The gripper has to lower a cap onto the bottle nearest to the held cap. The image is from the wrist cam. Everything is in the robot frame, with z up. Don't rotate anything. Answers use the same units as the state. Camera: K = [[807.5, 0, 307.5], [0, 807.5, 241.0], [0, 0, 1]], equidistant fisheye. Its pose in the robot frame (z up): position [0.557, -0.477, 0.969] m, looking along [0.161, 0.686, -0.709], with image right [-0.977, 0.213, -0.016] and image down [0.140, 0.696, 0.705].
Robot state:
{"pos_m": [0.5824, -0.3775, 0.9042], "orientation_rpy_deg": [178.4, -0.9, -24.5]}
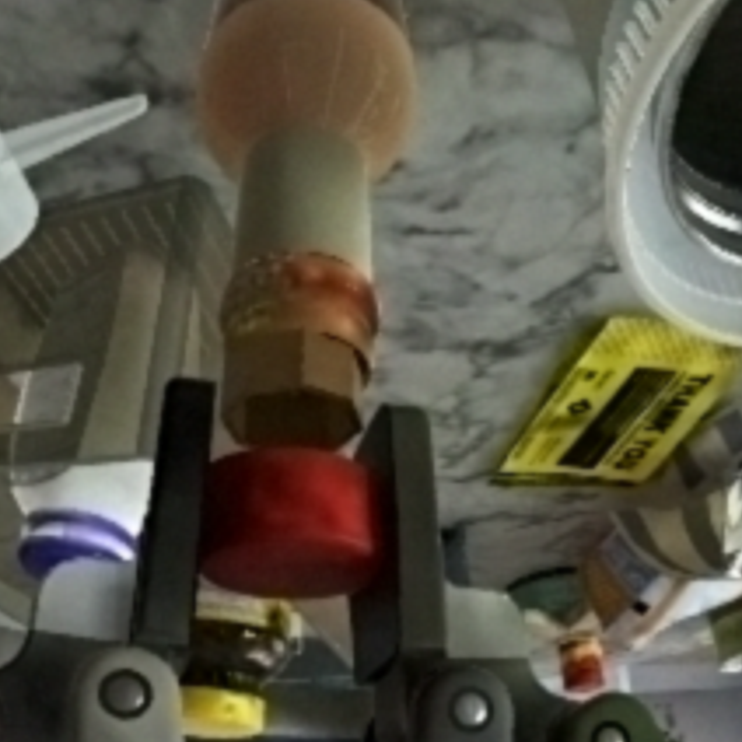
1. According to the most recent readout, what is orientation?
[178.4, -0.9, -24.5]
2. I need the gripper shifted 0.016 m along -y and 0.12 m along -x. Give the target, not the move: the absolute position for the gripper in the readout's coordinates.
[0.4624, -0.3935, 0.9042]
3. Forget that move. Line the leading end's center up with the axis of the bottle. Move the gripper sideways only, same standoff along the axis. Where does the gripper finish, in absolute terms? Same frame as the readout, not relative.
[0.5813, -0.3800, 0.9042]
